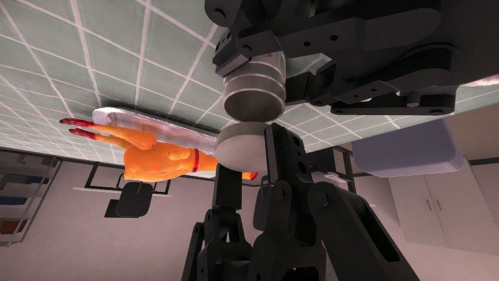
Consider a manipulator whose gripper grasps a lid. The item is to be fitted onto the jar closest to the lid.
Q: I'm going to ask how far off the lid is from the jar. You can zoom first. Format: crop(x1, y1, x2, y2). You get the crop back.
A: crop(200, 70, 310, 180)
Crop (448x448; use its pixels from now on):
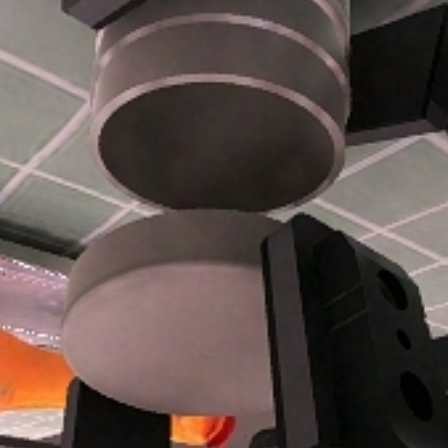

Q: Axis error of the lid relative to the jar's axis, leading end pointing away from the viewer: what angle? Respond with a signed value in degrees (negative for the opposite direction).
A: 14

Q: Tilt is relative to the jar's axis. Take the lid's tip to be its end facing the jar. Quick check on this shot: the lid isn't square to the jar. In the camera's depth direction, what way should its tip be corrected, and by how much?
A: Toward the camera, 14°

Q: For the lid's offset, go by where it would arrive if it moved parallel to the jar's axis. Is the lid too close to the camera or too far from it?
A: Too far

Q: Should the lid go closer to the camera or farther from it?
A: Closer

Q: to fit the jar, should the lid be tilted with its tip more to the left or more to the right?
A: right

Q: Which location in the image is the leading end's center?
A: (207, 303)

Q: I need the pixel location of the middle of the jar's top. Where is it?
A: (216, 160)

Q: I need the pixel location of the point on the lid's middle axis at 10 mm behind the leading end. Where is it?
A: (207, 348)

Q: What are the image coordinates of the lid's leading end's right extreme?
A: (345, 306)

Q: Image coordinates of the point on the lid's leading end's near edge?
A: (210, 207)

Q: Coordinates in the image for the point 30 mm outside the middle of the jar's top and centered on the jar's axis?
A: (206, 317)

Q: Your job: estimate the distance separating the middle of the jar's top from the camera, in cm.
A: 12.1 cm

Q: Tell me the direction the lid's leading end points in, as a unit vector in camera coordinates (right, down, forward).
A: [0.01, -0.80, 0.59]

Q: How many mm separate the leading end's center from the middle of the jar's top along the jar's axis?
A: 21.5 mm

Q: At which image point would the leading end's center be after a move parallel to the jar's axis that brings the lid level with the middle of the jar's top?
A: (213, 204)
